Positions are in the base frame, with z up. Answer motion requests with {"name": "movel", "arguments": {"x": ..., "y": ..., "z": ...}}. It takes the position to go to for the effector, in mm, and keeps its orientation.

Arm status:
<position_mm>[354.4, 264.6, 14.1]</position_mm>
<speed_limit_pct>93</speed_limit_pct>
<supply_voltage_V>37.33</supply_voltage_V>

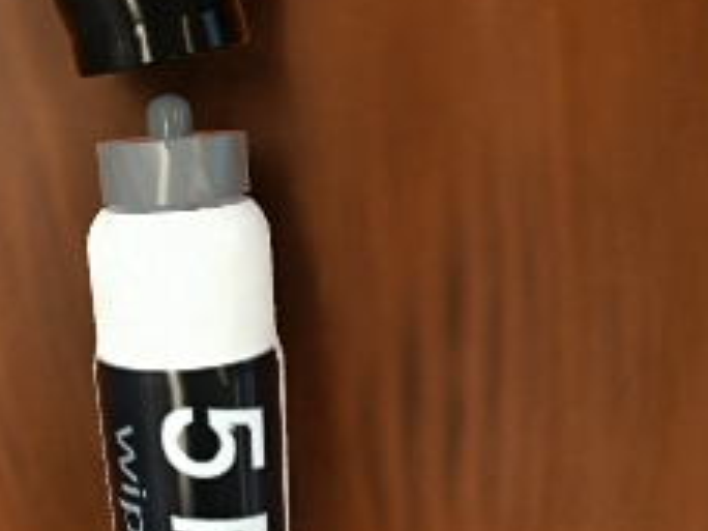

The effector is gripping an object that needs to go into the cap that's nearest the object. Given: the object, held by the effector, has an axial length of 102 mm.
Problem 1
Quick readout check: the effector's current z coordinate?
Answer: 14.1

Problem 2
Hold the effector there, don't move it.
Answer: {"name": "movel", "arguments": {"x": 354.4, "y": 264.6, "z": 14.1}}
